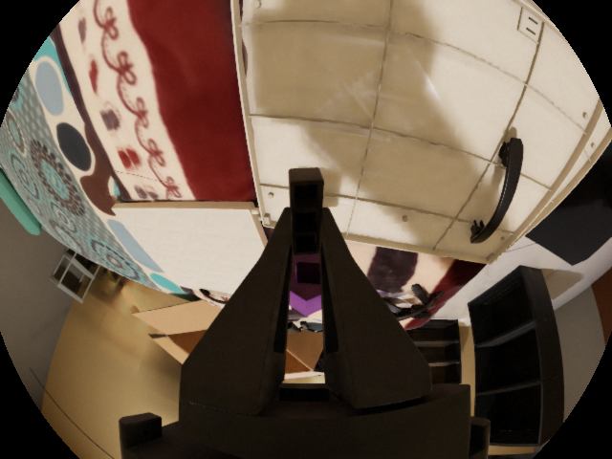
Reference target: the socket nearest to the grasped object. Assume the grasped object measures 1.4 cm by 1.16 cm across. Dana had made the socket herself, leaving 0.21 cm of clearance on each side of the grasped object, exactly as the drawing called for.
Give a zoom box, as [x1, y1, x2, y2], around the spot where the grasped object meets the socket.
[250, 160, 420, 330]
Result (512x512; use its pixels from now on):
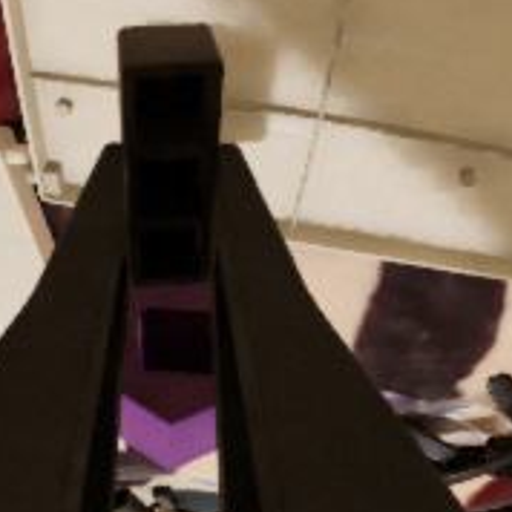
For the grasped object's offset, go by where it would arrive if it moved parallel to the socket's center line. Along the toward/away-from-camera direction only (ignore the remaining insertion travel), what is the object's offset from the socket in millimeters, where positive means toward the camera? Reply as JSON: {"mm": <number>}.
{"mm": 2.2}
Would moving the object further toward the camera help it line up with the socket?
No
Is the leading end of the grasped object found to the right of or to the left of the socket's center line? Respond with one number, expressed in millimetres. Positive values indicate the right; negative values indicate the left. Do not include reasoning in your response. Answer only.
-2.3
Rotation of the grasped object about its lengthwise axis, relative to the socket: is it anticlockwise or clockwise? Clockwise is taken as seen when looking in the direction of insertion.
anticlockwise
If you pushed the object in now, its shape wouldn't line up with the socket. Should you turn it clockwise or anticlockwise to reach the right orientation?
Turn it clockwise.
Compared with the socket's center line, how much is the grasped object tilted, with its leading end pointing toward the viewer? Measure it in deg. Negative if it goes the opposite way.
+8
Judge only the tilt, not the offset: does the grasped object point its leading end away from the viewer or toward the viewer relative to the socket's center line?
toward
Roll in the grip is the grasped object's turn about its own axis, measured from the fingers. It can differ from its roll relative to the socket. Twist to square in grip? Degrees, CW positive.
+7°
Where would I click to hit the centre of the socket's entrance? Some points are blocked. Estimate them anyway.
[177, 339]
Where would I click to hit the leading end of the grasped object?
[166, 262]
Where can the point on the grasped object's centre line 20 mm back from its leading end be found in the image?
[167, 175]
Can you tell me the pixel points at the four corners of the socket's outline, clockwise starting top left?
[140, 306], [220, 312], [217, 374], [133, 368]
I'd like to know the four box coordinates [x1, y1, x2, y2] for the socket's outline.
[133, 306, 220, 374]
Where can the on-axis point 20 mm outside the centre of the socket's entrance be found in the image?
[179, 291]
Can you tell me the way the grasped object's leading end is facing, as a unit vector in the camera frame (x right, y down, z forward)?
[-0.01, 0.74, 0.68]
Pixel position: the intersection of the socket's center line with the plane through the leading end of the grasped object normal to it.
[179, 252]
